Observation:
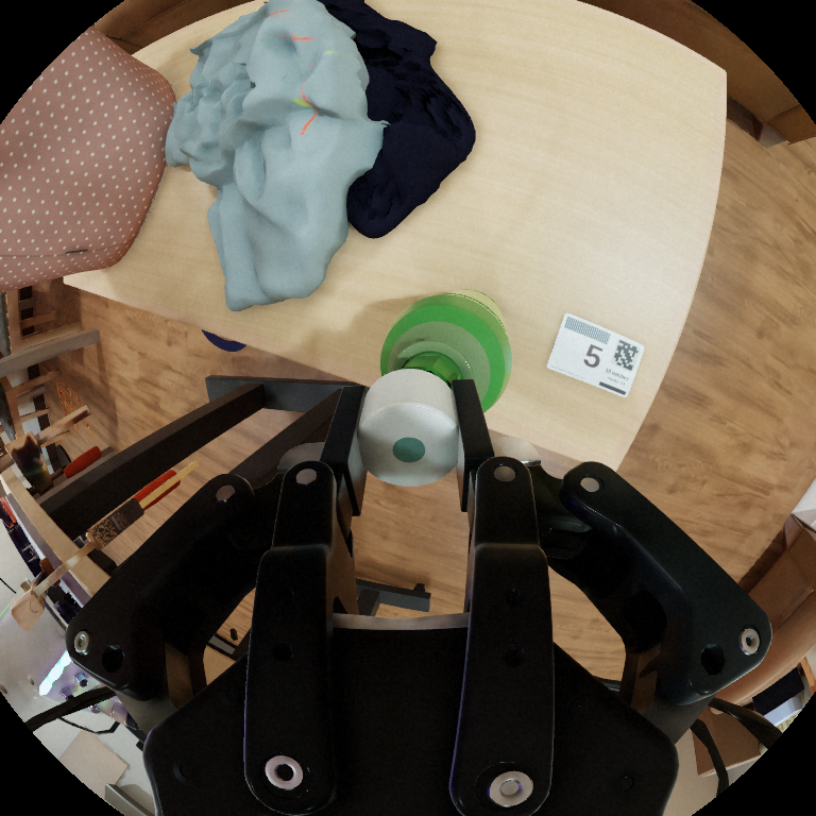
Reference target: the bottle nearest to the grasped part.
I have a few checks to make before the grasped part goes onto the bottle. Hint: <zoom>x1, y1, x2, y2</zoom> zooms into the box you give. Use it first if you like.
<zoom>340, 330, 500, 490</zoom>
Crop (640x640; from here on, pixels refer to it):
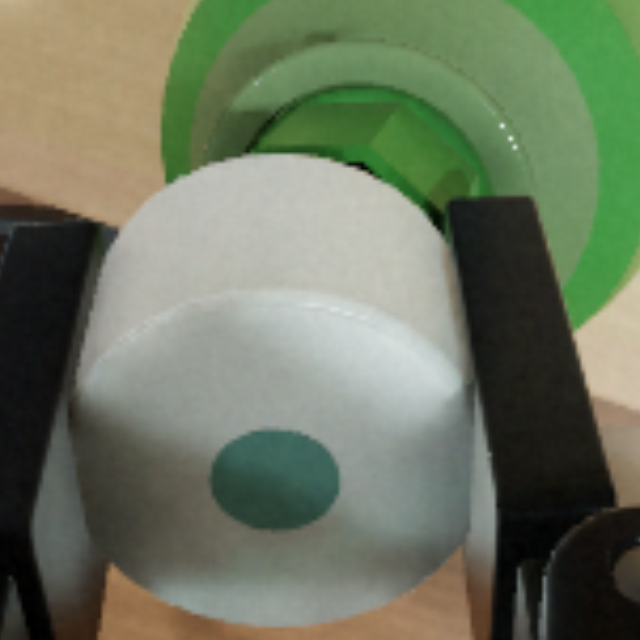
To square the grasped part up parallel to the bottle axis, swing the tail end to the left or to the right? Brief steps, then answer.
Leading end at [280, 316]
20 mm back along its center line: [275, 475]
If it were straight, that would be at [209, 422]
The difference has a component of 61.9 px to the right
At about 14.19 px/mm, that's 61.9 / 14.19 = 4.4 mm
Its tail end leans asin(4.4 / 20) = 13° that way, so its leading end points to the left
=> Left
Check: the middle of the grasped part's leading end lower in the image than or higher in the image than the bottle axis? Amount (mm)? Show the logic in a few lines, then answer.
Leading end at [280, 316], bottle at [322, 280]
Gap along the axis ≈ 5.0 mm
Pushed straight on, it lands at [294, 295]
Its miss has a component of 17.1 px toward the bottom of the picture
Scale that way ≈ 11.24 px/mm
Offset = 17.1 / 11.24 = 1.5 mm
=> Lower, 1.5 mm
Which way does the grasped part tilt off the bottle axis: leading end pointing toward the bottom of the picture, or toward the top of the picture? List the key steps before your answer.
Leading end at [280, 316]
20 mm back along its center line: [275, 475]
If it were straight, that would be at [209, 422]
The difference has a component of 51.6 px toward the bottom of the picture
At about 13.07 px/mm, that's 51.6 / 13.07 = 3.9 mm
Its tail end leans asin(3.9 / 20) = 11° that way, so its leading end points toward the top of the picture
=> Up
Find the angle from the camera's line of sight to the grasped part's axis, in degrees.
33°
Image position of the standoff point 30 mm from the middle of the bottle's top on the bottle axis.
[222, 438]
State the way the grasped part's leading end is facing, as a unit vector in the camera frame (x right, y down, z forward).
[0.02, -0.54, 0.84]
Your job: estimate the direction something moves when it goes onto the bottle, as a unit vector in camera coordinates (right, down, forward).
[0.25, -0.35, 0.90]
